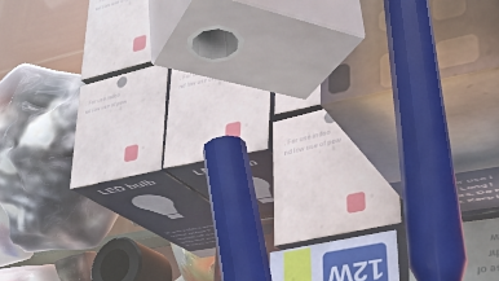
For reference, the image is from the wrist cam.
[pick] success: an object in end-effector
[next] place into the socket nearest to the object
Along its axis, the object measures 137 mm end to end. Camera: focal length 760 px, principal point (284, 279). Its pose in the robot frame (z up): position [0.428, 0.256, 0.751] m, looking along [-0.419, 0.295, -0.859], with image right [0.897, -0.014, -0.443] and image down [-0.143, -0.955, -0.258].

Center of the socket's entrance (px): (215, 44)
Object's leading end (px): (224, 146)
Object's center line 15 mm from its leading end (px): (236, 222)
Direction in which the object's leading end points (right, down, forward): [-0.17, -0.93, 0.33]
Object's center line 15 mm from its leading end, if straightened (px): (230, 222)
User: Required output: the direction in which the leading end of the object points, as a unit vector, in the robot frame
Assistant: [-0.16, 0.99, 0.03]
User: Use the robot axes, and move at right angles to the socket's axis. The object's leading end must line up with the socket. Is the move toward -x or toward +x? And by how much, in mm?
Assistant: 2.7 mm -x
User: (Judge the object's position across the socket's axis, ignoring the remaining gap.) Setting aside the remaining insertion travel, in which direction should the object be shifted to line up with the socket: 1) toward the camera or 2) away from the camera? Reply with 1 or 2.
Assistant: 2
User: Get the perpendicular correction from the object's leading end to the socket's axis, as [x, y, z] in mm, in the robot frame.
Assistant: [-2.7, -0.3, -4.8]
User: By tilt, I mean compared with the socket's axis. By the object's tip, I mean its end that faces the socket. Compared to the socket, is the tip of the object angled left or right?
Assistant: Left.
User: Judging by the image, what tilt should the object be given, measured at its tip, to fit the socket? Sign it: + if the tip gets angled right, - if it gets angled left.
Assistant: 4.3°
